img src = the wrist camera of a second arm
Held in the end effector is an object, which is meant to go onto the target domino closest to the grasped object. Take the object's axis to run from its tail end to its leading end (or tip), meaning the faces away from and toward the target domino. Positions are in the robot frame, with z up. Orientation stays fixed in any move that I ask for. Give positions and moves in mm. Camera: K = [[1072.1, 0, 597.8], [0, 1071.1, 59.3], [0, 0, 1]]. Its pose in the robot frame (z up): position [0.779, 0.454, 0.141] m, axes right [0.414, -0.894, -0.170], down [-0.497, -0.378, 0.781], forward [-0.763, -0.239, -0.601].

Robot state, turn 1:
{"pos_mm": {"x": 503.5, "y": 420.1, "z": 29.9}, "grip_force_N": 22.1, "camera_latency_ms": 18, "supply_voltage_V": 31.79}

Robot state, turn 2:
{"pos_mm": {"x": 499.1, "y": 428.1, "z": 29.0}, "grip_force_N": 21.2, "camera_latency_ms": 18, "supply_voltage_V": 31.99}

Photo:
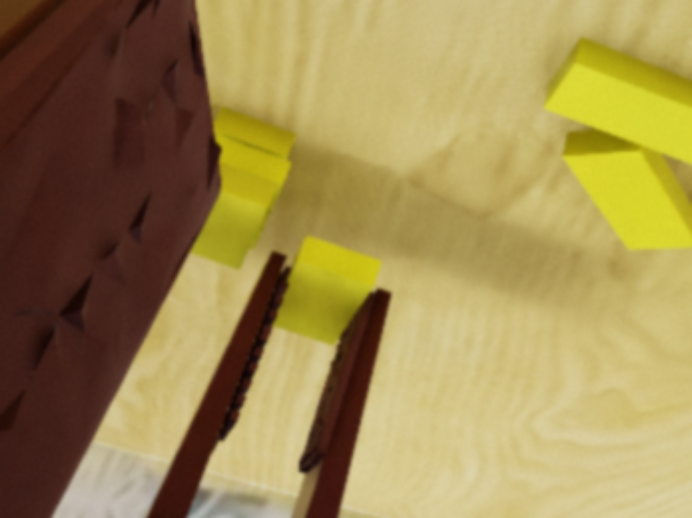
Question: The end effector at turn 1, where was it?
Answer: {"x": 503.5, "y": 420.1, "z": 29.9}
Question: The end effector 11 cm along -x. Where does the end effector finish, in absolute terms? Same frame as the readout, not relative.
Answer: {"x": 389.1, "y": 428.1, "z": 29.0}
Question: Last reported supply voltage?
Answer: 31.99 V
